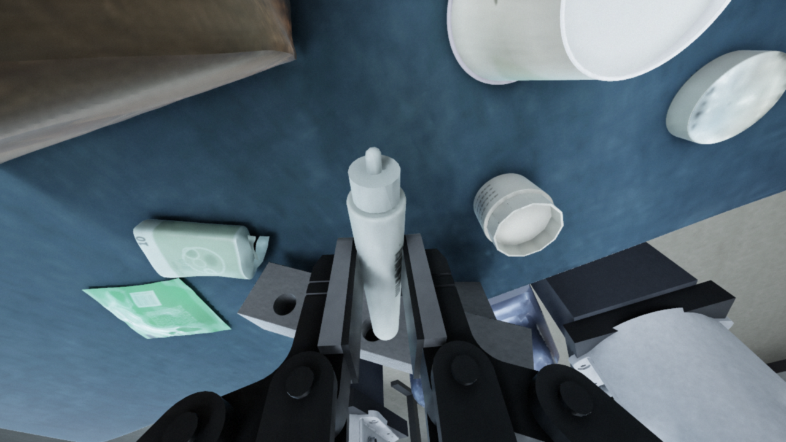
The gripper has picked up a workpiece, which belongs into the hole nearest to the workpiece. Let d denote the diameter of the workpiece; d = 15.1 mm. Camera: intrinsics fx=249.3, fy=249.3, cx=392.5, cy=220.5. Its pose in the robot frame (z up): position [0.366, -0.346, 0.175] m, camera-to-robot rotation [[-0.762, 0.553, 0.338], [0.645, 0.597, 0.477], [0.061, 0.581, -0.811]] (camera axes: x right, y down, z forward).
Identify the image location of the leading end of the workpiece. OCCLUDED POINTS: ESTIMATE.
[385, 326]
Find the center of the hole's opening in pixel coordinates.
[372, 328]
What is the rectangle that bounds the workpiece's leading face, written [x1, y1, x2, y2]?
[372, 313, 398, 340]
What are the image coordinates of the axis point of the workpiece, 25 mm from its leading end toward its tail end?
[384, 311]
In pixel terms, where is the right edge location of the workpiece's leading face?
[398, 326]
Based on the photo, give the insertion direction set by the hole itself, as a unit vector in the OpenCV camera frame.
[0.00, 0.60, 0.80]
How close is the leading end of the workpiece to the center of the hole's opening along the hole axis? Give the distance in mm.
Can't tell exactly from nearly end-on: about 30 to 51 mm. A side view would help.
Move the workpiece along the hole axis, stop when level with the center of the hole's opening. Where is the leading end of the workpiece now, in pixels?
[386, 339]
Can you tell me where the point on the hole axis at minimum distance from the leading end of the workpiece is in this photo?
[369, 314]
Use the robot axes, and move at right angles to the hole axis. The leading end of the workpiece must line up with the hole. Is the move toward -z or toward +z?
-z
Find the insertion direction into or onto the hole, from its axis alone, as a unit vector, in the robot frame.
[0.60, 0.74, -0.30]
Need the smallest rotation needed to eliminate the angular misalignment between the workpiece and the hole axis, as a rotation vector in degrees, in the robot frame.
[-2, 2, 0]
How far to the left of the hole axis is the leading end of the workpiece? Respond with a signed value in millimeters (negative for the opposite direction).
-10.0
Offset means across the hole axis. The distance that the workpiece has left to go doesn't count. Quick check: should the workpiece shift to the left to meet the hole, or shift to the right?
It should shift to the left.
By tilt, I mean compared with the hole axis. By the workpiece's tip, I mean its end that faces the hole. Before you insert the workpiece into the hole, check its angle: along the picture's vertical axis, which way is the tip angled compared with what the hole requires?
Down
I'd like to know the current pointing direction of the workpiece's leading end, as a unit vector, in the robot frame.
[0.61, 0.75, -0.26]
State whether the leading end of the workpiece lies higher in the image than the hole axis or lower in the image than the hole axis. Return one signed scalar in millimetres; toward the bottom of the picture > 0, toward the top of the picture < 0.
7.2
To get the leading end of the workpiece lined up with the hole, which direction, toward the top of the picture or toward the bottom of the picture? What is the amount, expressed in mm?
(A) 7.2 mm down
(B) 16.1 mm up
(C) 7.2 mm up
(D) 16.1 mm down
C
